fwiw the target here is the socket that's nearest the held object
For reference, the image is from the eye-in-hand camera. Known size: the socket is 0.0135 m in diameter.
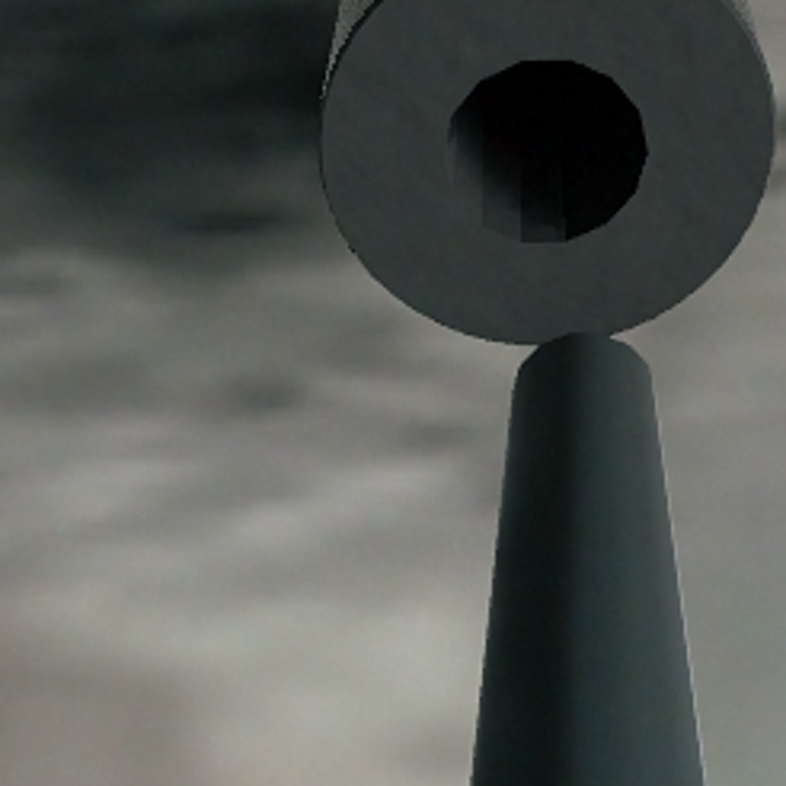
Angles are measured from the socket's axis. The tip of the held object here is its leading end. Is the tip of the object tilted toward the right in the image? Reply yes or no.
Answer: yes
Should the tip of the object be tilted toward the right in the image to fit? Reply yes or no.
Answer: no
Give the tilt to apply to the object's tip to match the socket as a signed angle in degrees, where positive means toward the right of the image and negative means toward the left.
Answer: -2°
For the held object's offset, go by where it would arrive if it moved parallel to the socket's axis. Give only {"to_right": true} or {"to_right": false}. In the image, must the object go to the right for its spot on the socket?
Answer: {"to_right": false}
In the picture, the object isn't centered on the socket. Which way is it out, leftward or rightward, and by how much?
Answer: Rightward, 1.5 mm
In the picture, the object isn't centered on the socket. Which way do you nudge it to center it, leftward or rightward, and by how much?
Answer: Leftward, 1.5 mm
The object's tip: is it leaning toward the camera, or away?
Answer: toward
